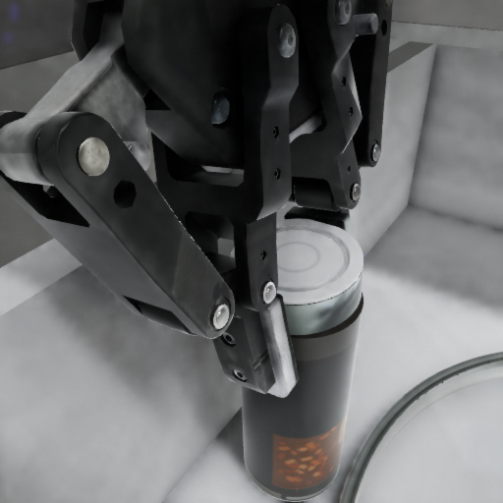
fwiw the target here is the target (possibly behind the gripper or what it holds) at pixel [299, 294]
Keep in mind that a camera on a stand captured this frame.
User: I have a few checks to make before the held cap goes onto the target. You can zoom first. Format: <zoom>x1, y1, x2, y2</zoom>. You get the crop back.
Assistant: <zoom>230, 170, 460, 400</zoom>
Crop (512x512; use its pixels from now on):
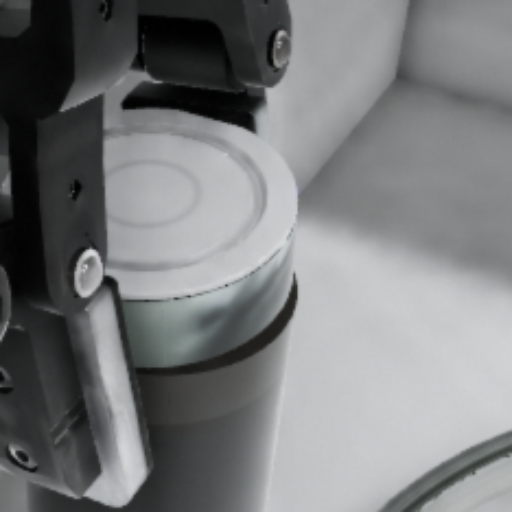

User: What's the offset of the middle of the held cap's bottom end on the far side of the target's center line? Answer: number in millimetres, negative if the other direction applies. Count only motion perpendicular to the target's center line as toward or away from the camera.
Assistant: 0.2

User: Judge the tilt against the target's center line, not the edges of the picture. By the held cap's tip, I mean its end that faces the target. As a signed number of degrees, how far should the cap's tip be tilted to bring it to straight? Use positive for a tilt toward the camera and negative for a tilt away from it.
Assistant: +4°

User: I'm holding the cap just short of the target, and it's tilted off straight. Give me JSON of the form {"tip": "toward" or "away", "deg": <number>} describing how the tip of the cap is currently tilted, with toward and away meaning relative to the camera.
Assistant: {"tip": "away", "deg": 4}

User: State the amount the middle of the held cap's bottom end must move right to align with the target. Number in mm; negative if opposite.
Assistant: 1.0

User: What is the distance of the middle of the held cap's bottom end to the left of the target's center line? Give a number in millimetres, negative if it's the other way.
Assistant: 1.0

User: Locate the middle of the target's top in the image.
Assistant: (155, 276)

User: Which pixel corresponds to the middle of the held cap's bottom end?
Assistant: (149, 262)

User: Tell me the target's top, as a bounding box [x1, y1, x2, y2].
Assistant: [16, 196, 296, 375]

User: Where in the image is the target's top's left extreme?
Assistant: (15, 268)

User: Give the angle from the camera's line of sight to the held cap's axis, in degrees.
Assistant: 48°

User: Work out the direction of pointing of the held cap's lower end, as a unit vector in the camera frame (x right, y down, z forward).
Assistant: [0.08, 0.79, 0.61]

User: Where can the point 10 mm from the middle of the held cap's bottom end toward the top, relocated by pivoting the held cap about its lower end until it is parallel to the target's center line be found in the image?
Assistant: (151, 205)

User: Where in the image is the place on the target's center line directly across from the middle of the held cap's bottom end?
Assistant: (155, 263)

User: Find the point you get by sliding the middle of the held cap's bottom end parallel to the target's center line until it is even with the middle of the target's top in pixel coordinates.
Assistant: (148, 275)
